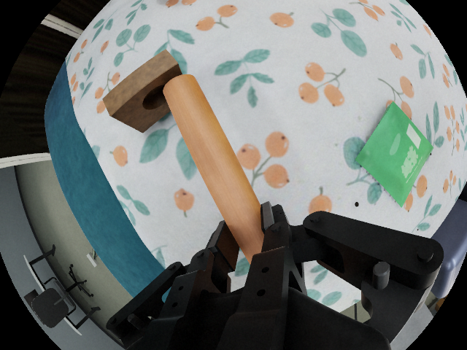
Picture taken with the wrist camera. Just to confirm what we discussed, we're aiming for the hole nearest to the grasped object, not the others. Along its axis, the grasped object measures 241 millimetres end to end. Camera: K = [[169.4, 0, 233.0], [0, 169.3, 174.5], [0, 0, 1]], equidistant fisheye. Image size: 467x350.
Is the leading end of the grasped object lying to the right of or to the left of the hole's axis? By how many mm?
Right, 18.8 mm

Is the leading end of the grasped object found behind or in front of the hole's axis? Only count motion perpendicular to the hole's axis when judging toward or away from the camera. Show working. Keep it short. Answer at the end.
Leading end at (179, 84), hole at (157, 97)
Gap along the axis ≈ 4.8 mm
Pushed straight in, it lands at (176, 80)
Its miss has a component of 2.7 px toward the viewer
Scale that way ≈ 0.69 px/mm
Offset = 2.7 / 0.69 = 3.9 mm
So: In front

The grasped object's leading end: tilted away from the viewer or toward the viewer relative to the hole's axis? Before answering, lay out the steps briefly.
If it were straight, the grasped object would be seen about 56° from end-on
It's seen about 58° from end-on
Its back end leans 58 - 56 = 2° away from the viewer, so its leading end points toward the viewer
So: Toward

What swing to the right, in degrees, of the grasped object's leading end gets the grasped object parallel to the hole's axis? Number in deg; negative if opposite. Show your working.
Leading end at (179, 84)
50 mm back along its center line: (206, 141)
If it were straight, that would be at (217, 134)
The difference has a component of 12.6 px to the left
At about 1.47 px/mm, that's 12.6 / 1.47 = 8.6 mm
Its back end leans asin(8.6 / 50) = 10° that way, so its leading end points to the right
So: -10
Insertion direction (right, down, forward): [-0.59, -0.80, -0.03]
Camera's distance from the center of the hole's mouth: 14.1 cm
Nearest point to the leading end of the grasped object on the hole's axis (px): (160, 101)
